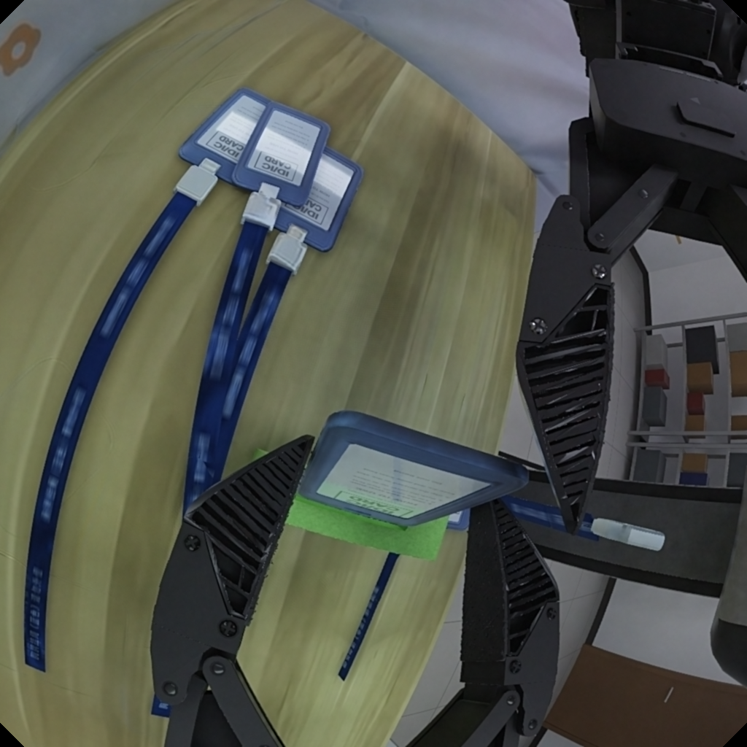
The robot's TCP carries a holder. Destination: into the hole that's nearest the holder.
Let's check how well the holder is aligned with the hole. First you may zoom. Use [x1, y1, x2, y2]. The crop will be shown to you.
[180, 397, 530, 747]
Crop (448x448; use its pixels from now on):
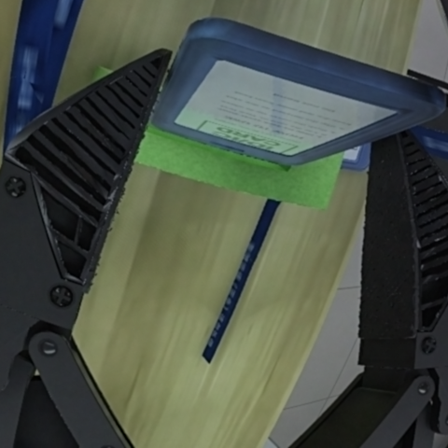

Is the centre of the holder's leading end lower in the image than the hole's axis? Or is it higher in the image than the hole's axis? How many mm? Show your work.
Leading end at (223, 143), hole at (216, 141)
Gap along the axis ≈ 4.2 mm
Pushed straight in, it lands at (222, 142)
Its miss has a component of 0.9 px down in the image
Scale that way ≈ 2.16 px/mm
Offset = 0.9 / 2.16 = 0.4 mm
So: Lower, 0.4 mm

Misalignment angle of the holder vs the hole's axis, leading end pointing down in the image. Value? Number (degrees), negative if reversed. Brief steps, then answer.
Leading end at (223, 143)
50 mm back along its center line: (258, 121)
If it were straight, that would be at (247, 169)
The difference has a component of 46.3 px up in the image
At about 2.87 px/mm, that's 46.3 / 2.87 = 16.1 mm
Its back end leans asin(16.1 / 50) = 19° that way, so its leading end points down in the image
So: 19

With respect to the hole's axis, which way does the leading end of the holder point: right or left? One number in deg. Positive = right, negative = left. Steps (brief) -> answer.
Leading end at (223, 143)
50 mm back along its center line: (258, 121)
If it were straight, that would be at (247, 169)
The difference has a component of 13.3 px right
At about 2.93 px/mm, that's 13.3 / 2.93 = 4.5 mm
Its back end leans asin(4.5 / 50) = 5° that way, so its leading end points left
So: -5

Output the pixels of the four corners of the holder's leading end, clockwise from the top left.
(159, 118), (288, 155), (285, 165), (156, 129)

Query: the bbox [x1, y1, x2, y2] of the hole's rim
[133, 104, 296, 172]

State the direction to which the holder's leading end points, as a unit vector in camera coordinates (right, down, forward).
[-0.28, 0.50, 0.82]

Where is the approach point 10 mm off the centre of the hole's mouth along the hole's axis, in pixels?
(220, 145)
